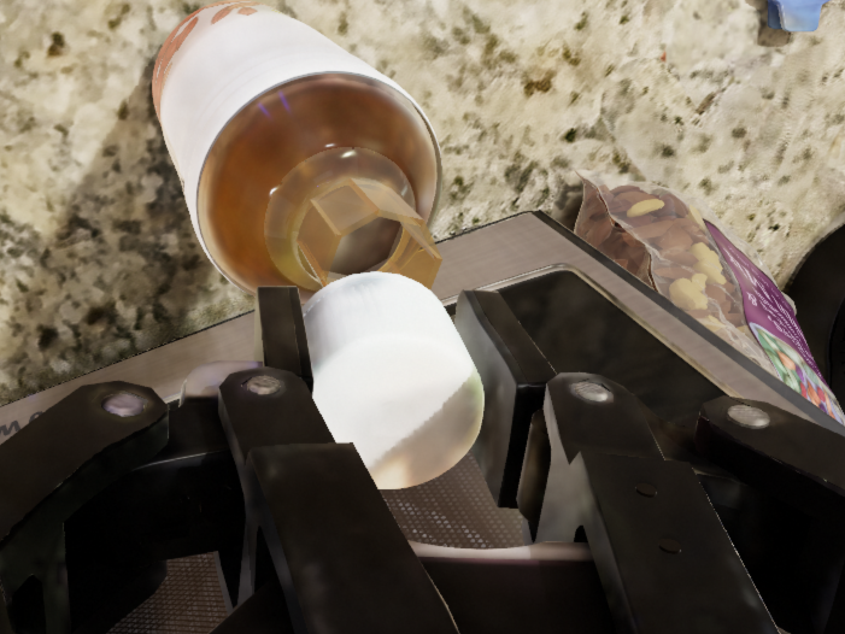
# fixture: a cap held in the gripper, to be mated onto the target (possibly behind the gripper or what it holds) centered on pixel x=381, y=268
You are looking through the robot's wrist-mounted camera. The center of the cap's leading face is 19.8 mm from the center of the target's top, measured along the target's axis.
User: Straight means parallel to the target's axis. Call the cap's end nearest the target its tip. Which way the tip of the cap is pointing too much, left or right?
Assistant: It points too much to the right.

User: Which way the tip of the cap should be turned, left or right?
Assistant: It should be turned to the left.

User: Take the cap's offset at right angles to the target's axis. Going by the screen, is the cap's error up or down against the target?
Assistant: The error is down on the screen.

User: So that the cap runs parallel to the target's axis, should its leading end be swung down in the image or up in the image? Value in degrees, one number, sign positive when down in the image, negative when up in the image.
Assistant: 2.0

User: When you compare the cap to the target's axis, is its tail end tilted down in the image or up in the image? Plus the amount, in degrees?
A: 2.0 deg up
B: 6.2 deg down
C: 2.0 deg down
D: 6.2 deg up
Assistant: C
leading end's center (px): (370, 347)
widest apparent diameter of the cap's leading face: 166 px
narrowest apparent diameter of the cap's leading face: 145 px
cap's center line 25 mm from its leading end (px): (391, 424)
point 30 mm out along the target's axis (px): (434, 335)
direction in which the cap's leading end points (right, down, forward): [0.00, -0.43, 0.90]
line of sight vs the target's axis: 28.9 deg
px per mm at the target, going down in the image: 4.6
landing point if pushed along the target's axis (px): (342, 302)
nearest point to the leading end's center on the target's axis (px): (414, 310)
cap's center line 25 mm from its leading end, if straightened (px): (416, 419)
